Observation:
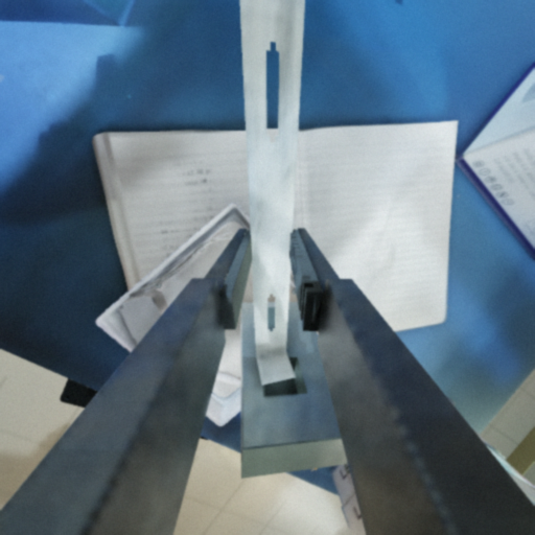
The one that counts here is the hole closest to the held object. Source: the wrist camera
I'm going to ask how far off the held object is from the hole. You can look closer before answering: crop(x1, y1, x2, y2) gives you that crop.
crop(190, 290, 340, 440)
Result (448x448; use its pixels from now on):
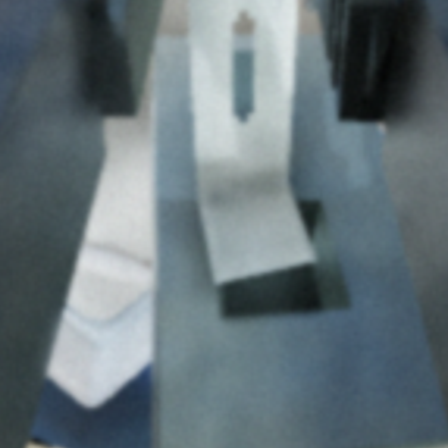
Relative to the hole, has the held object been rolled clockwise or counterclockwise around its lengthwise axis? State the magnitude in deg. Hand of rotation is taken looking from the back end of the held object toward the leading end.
6° counterclockwise
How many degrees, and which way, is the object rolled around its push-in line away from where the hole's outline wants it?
6° counterclockwise.
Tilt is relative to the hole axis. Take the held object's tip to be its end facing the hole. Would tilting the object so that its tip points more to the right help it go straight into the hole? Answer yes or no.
no
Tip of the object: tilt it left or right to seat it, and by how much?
Left by 5°
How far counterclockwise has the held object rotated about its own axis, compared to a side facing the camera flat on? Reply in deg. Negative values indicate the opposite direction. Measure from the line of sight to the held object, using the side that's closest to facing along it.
16
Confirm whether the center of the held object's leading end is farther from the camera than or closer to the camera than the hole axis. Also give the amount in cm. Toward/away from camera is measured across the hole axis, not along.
0.07 cm farther
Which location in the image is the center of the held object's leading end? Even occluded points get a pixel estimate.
[253, 229]
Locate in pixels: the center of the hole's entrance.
[276, 253]
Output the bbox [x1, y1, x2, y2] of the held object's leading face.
[197, 182, 316, 283]
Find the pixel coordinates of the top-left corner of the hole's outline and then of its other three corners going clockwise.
[209, 205], [321, 199], [353, 308], [221, 318]
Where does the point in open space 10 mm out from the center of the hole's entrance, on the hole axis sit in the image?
[282, 219]
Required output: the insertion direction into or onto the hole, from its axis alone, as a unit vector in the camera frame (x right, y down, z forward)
[-0.08, 0.89, 0.46]
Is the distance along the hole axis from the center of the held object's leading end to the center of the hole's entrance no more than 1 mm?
no
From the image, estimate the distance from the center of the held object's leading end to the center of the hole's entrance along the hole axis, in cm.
0.45
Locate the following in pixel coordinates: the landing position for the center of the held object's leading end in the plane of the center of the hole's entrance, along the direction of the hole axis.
[251, 244]
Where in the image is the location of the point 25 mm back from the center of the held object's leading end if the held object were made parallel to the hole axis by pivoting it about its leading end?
[267, 135]
